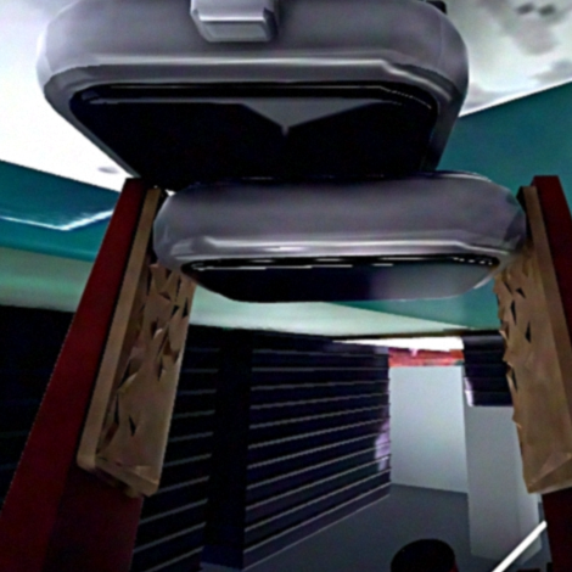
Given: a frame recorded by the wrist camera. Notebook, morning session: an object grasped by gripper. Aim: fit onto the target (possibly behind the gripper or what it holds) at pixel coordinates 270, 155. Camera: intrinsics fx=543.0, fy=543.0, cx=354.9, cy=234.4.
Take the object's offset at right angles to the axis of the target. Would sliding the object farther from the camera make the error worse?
Yes
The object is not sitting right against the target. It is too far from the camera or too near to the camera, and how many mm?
Too far from the camera, by 13 mm.
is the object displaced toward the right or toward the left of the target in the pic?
toward the right
